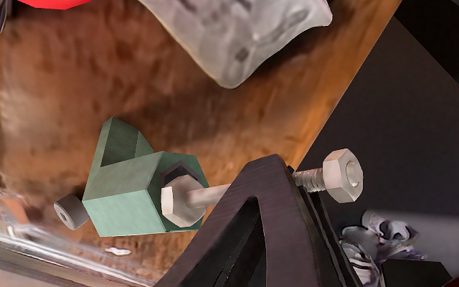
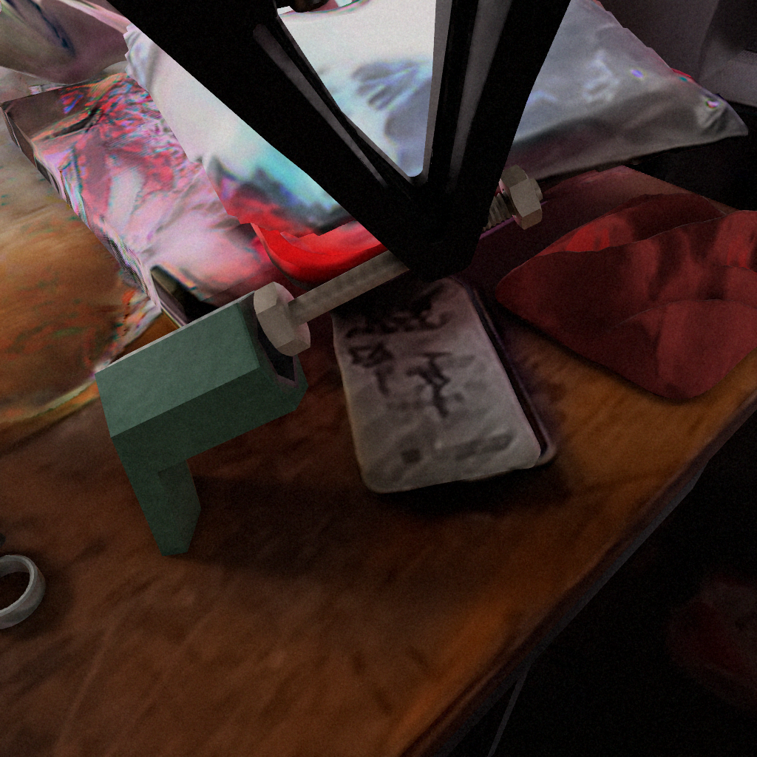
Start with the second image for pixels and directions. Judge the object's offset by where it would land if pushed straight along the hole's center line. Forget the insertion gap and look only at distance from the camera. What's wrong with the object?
Too close to the camera.
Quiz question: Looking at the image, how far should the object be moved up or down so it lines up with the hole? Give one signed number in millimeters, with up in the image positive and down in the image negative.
-5.0 mm
